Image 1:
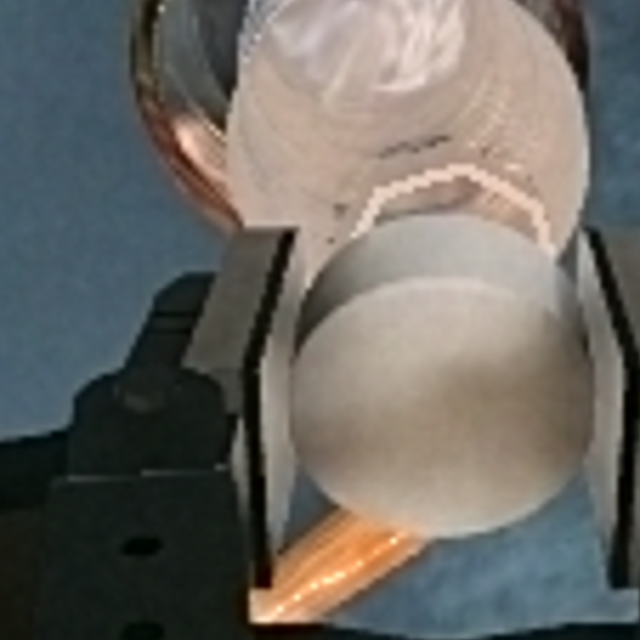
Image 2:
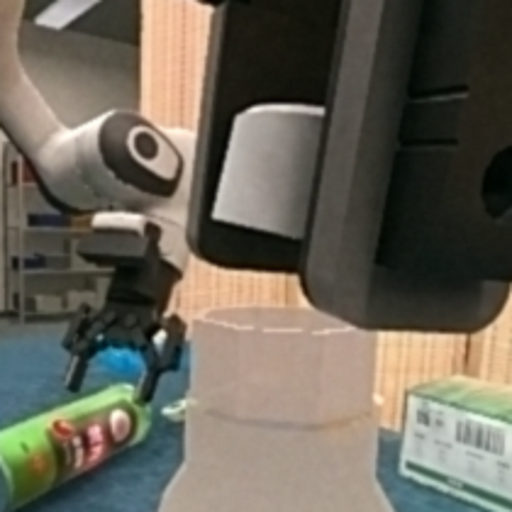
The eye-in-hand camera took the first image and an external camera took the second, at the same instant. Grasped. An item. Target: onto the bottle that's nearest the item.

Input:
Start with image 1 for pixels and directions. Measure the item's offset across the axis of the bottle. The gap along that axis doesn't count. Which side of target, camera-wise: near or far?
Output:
Far.
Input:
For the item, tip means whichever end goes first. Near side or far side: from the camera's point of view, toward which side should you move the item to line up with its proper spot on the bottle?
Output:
Near side
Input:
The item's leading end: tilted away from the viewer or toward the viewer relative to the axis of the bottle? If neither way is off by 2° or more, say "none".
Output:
Toward
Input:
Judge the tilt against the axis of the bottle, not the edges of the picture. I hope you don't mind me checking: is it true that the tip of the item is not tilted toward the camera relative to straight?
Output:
No
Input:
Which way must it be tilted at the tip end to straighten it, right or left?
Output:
left
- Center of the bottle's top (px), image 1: (450, 272)
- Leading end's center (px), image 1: (441, 344)
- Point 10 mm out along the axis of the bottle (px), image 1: (460, 302)
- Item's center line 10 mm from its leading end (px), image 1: (441, 396)
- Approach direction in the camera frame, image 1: [-0.08, -0.36, 0.93]
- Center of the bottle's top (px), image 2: (282, 316)
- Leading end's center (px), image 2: (324, 244)
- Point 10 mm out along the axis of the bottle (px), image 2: (286, 242)
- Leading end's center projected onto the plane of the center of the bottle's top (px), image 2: (320, 317)
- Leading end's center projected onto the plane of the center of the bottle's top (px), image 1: (432, 313)
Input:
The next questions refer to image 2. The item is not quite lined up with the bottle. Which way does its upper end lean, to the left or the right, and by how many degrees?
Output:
To the right, 11.8°
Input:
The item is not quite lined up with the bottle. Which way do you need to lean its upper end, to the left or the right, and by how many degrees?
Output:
To the left, 11.8°
